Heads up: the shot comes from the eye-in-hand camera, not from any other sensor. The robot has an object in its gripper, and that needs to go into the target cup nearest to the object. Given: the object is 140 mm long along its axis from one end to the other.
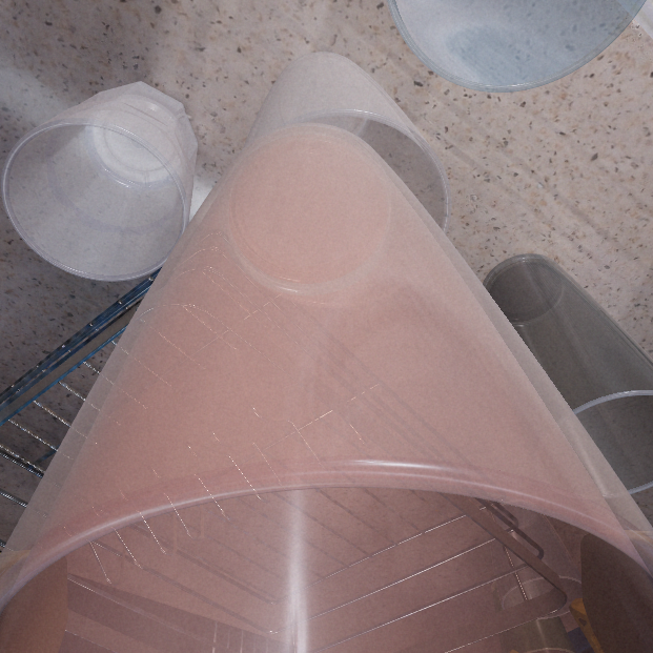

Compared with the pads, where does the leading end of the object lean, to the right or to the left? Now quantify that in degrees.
1 degree left
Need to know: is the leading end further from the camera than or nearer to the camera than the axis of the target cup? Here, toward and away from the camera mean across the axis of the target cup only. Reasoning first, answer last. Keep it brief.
Leading end at (307, 206), target cup at (338, 220)
Gap along the axis ≈ 12.0 mm
Pushed straight in, it lands at (306, 190)
Its miss has a component of 32.9 px nearer to the camera
Scale that way ≈ 2.45 px/mm
Offset = 32.9 / 2.45 = 13.4 mm
Answer: Nearer
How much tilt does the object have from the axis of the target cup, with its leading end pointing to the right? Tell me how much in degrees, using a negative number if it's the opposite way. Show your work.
Leading end at (307, 206)
50 mm back along its center line: (312, 287)
If it were straight, that would be at (312, 296)
The difference has a component of 1.0 px to the right
At about 3.85 px/mm, that's 1.0 / 3.85 = 0.3 mm
Its rear end leans asin(0.3 / 50) = 0° that way
Answer: 0
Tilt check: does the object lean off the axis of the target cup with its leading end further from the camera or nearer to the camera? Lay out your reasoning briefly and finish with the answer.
Leading end at (307, 206)
50 mm back along its center line: (312, 287)
If it were straight, that would be at (312, 296)
The difference has a component of 8.0 px nearer to the camera
At about 3.1 px/mm, that's 8.0 / 3.1 = 2.6 mm
Its rear end leans asin(2.6 / 50) = 3° that way, so its leading end points further from the camera
Answer: Further
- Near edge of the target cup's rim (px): (330, 116)
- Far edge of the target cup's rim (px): (345, 304)
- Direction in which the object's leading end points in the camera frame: [-0.02, -0.49, 0.87]
